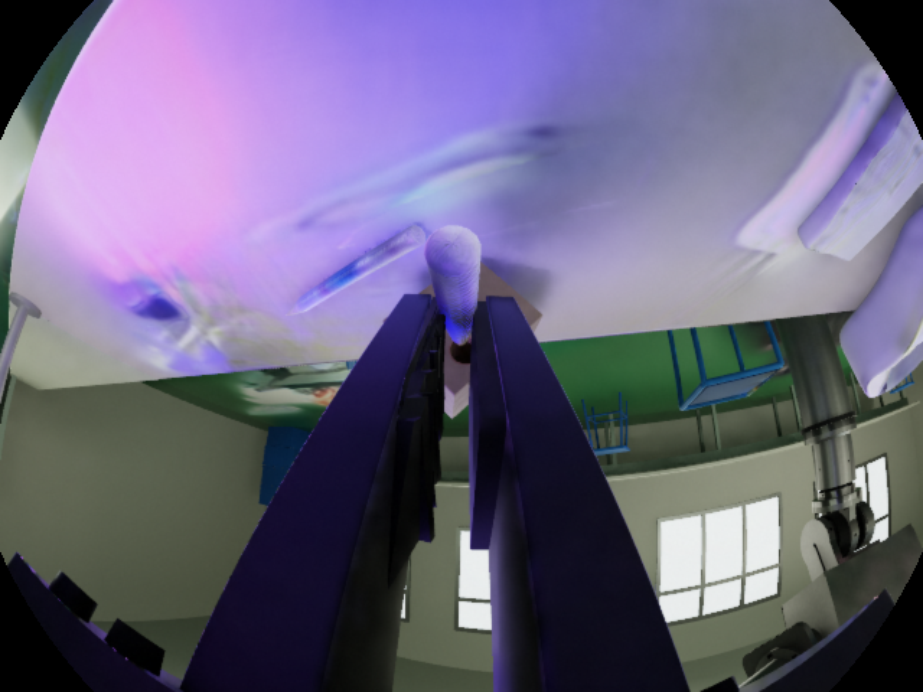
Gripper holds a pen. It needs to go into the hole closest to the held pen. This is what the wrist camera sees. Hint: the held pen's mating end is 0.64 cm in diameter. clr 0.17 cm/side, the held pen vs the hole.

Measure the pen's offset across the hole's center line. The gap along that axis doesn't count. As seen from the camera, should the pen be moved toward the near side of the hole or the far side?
far
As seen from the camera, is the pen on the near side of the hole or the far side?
near
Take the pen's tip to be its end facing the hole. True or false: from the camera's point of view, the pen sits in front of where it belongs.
True
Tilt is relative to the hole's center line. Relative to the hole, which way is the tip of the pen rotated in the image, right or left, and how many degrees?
Right, 2 degrees
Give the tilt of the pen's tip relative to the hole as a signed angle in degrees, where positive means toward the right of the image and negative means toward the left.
+2°
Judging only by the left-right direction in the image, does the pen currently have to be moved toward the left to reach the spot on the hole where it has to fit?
No
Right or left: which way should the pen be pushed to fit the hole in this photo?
It should be pushed to the right.
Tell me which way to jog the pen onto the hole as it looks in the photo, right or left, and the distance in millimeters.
Right, 1.7 millimeters
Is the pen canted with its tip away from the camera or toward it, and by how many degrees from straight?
Tip away from the camera, 13°
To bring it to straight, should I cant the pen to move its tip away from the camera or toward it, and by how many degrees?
Tip toward the camera, 13°
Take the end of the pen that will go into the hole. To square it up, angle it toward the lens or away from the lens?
Toward the lens
